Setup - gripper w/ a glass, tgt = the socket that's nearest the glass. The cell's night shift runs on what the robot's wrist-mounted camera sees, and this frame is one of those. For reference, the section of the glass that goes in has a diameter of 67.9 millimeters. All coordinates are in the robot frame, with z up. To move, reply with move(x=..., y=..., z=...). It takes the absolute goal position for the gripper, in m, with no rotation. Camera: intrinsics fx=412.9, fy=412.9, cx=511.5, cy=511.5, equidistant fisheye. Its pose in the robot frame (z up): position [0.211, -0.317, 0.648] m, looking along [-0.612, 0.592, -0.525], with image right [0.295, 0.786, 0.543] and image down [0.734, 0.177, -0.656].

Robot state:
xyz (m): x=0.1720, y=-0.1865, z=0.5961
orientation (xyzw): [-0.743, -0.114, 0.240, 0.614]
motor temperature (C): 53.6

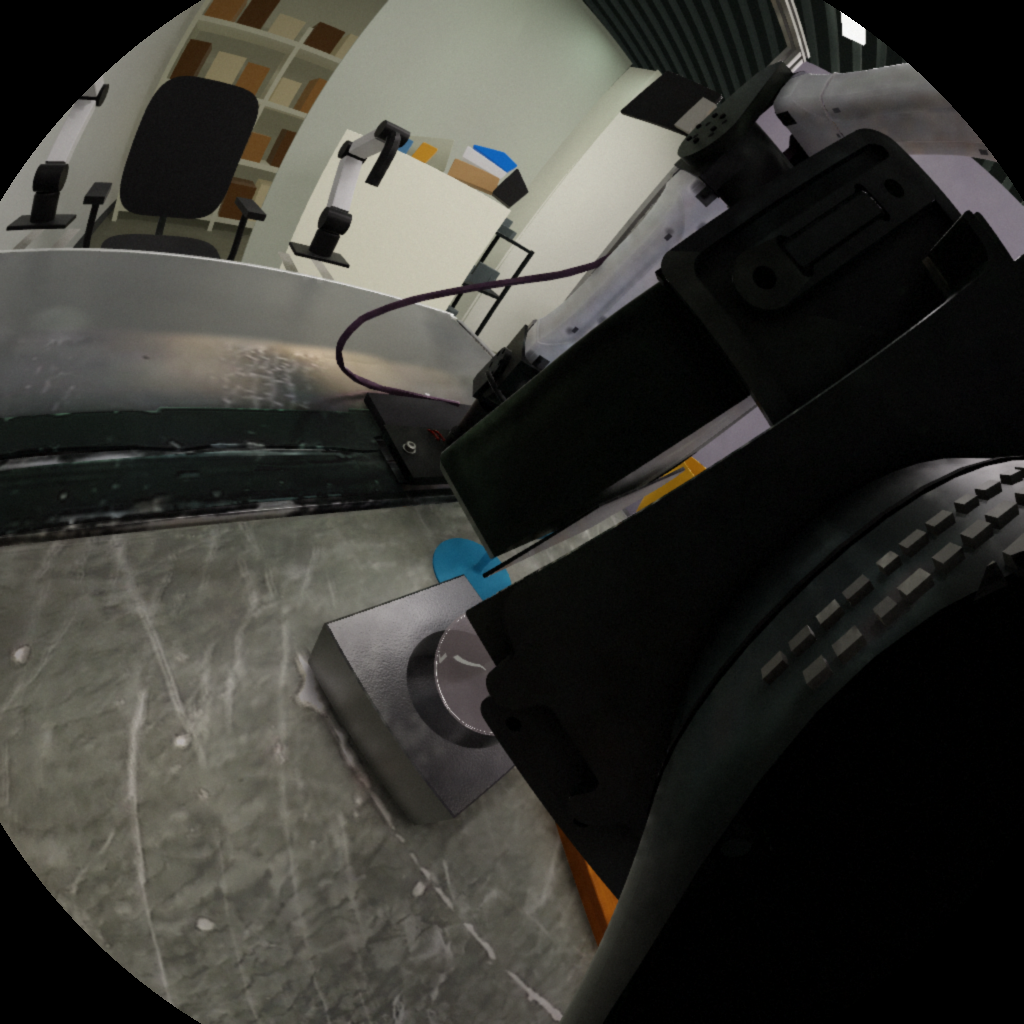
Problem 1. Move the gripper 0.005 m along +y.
move(x=0.1720, y=-0.1815, z=0.5961)

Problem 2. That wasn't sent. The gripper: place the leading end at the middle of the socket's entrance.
move(x=0.1735, y=-0.1944, z=0.5790)
